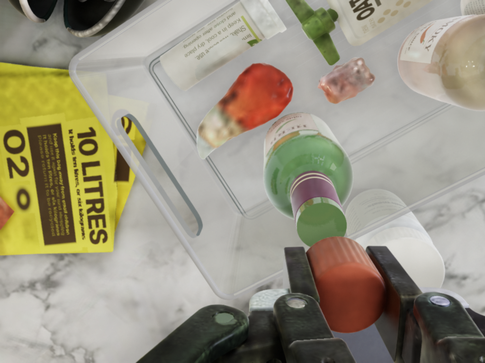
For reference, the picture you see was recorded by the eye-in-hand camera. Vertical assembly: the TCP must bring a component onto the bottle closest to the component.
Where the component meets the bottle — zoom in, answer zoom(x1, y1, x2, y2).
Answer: zoom(260, 180, 420, 340)
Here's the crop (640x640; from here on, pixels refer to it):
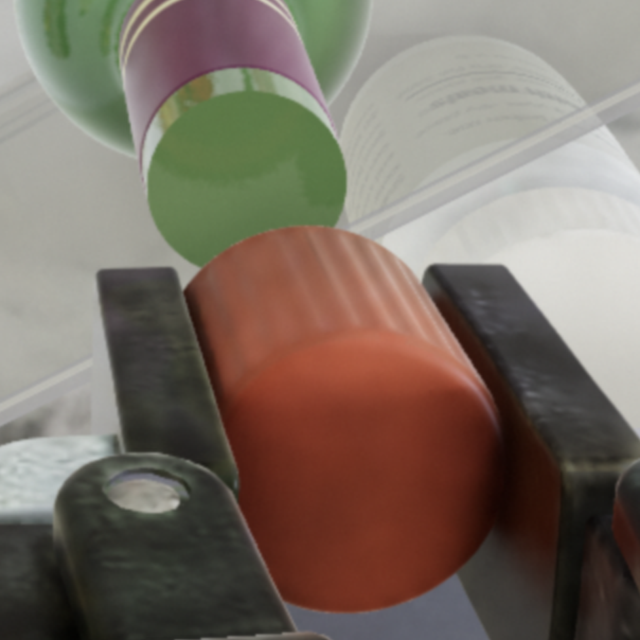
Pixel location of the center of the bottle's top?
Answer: (246, 185)
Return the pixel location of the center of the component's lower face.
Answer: (300, 355)
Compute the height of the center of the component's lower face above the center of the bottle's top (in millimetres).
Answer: 35.7 mm
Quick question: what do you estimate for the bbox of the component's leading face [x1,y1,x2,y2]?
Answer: [160, 224, 440, 481]
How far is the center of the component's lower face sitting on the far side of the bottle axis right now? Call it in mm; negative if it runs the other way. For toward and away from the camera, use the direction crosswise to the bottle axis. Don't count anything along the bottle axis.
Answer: 1.8
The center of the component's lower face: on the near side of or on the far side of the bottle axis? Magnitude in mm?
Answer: far side, 1.8 mm
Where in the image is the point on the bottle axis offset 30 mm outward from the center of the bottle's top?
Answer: (281, 309)
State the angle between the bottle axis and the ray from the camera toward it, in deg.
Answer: 22°
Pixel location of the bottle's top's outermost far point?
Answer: (272, 275)
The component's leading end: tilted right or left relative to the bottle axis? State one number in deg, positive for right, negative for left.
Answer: -3
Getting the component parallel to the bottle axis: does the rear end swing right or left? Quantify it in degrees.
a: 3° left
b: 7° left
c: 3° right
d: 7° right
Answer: a
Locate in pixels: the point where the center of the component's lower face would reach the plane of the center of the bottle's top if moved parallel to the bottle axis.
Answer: (255, 200)
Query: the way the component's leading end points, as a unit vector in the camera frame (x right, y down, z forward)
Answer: [0.00, -0.26, 0.97]
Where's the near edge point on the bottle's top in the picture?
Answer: (220, 93)
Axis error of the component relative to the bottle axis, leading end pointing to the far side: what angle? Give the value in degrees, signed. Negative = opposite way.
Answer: 0
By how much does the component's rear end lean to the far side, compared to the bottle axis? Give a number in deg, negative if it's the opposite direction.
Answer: 0
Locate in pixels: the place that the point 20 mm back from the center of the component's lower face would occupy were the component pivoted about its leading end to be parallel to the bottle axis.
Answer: (334, 474)
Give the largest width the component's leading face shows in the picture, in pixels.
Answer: 282 px
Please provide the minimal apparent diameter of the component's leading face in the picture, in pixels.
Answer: 254 px
